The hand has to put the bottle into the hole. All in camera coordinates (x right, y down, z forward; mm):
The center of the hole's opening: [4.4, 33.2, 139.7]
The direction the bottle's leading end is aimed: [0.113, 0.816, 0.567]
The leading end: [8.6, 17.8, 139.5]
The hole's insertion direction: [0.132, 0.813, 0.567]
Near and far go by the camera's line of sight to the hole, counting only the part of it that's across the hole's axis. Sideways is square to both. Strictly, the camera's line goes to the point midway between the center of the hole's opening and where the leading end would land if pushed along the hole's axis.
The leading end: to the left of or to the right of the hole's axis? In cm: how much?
0.64 cm right
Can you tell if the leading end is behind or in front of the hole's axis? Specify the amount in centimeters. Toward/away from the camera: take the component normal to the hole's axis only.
0.82 cm behind
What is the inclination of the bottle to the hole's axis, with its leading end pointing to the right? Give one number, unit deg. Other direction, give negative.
-1
